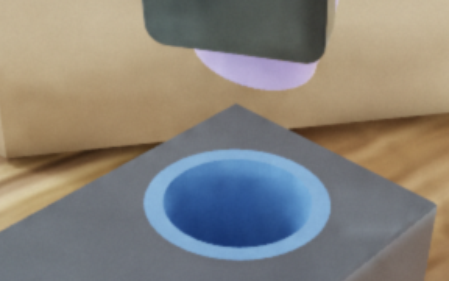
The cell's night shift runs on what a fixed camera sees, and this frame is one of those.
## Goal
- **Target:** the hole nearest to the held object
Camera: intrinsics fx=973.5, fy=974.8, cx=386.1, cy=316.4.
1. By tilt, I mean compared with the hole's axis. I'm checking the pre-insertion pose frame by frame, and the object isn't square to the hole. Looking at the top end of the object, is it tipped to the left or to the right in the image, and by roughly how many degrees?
To the right, about 10°
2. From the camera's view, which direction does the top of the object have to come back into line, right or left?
Left
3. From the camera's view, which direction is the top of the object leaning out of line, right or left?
Right
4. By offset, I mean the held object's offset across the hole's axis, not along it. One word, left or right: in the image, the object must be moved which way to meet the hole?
left
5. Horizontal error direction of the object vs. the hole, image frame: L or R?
R
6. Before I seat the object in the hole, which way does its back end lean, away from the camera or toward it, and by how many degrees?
Toward the camera, by 3 degrees.
